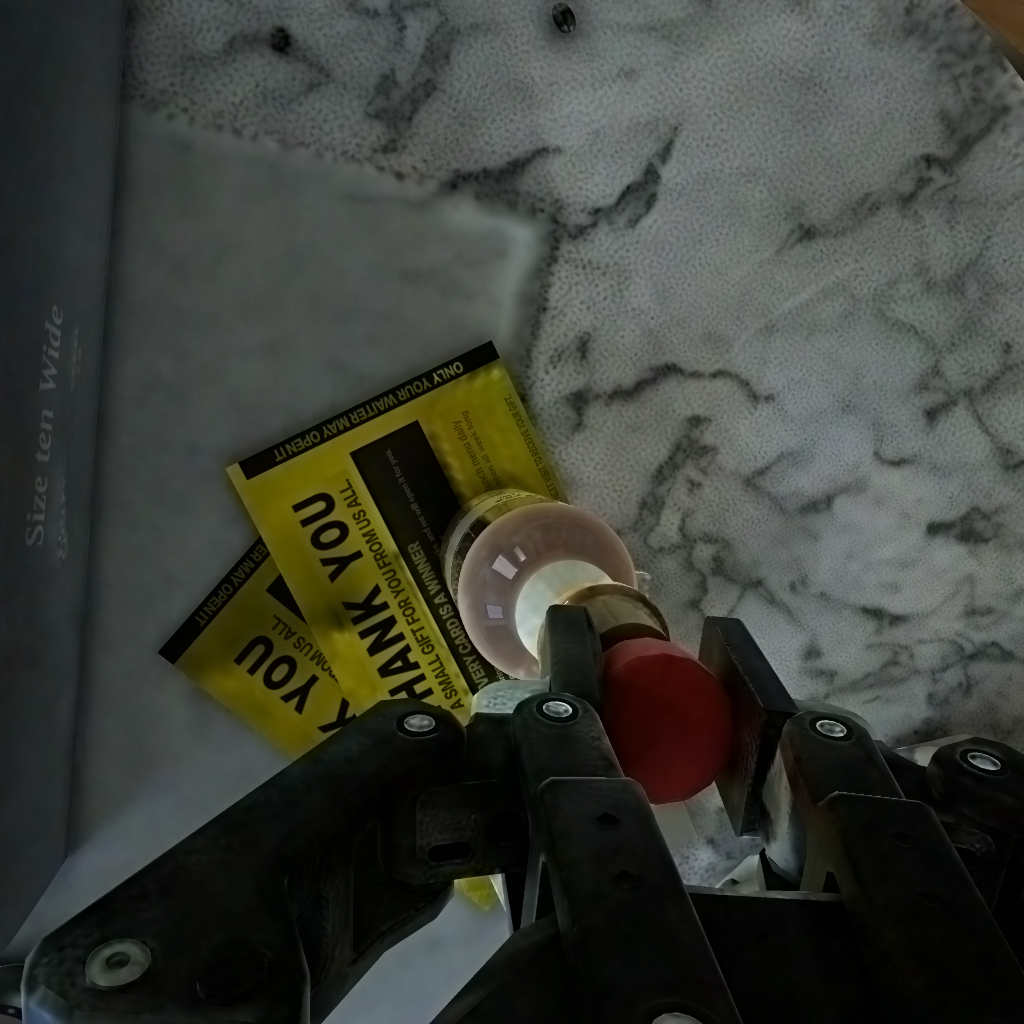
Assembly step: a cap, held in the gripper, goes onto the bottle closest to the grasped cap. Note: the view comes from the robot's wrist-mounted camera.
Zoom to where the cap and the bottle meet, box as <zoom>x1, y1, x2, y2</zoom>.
<zoom>490, 570, 740, 820</zoom>
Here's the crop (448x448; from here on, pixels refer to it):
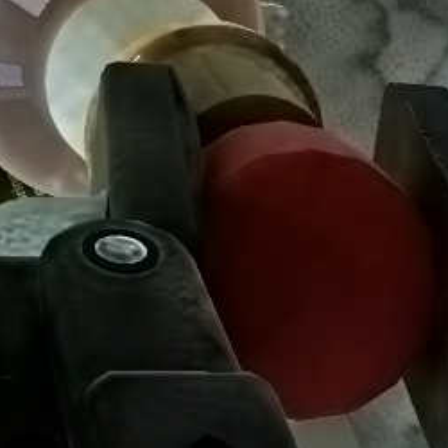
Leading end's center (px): (276, 242)
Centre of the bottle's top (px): (252, 184)
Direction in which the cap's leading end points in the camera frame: [-0.03, -0.06, 1.00]
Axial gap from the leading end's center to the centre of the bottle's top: 5.1 mm

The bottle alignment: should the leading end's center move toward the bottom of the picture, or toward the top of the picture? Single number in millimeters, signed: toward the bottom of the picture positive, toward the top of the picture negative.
-4.4

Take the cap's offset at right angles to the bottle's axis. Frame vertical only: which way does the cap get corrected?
Toward the top

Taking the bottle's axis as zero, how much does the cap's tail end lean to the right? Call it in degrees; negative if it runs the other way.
-6

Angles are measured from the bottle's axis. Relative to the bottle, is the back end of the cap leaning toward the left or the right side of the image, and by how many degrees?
Toward the left side, 6 degrees

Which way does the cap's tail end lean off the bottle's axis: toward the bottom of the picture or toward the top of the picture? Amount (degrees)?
1° up

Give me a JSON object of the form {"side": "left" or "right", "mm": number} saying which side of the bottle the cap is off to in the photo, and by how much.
{"side": "right", "mm": 1.1}

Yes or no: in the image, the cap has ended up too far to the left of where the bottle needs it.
No
